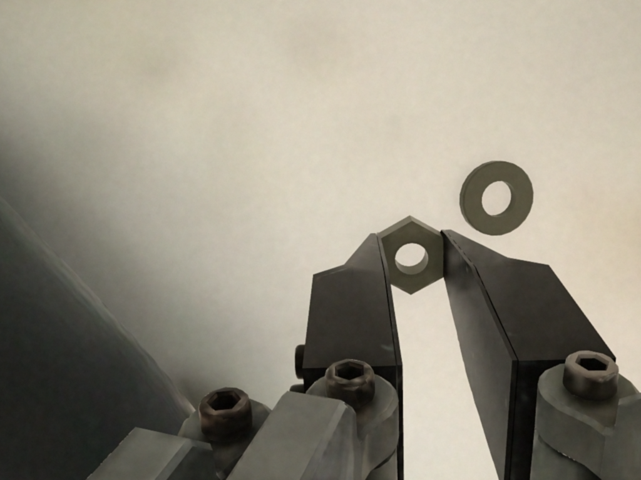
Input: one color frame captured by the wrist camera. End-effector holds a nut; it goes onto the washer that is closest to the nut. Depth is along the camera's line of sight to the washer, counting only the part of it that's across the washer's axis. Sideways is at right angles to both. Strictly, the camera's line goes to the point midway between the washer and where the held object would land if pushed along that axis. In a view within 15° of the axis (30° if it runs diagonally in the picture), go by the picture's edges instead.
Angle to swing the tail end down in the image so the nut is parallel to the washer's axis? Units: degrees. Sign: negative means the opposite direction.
-9
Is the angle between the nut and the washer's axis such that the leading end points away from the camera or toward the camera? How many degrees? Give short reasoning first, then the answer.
Leading end at [408, 250]
10 mm back along its center line: [413, 265]
If it were straight, that would be at [423, 261]
The difference has a component of 7.0 px toward the camera
At about 4.67 px/mm, that's 7.0 / 4.67 = 1.5 mm
Its tail end leans asin(1.5 / 10) = 9° that way, so its leading end points away from the camera
Answer: away, 9 deg
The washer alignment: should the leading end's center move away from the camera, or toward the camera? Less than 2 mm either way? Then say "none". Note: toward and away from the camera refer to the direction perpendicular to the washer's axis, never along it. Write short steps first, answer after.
Leading end at [408, 250], washer at [499, 199]
Gap along the axis ≈ 7.6 mm
Pushed straight on, it lands at [399, 243]
Its miss has a component of 68.6 px toward the camera
Scale that way ≈ 4.06 px/mm
Offset = 68.6 / 4.06 = 16.9 mm
Answer: away
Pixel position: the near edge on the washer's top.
[467, 183]
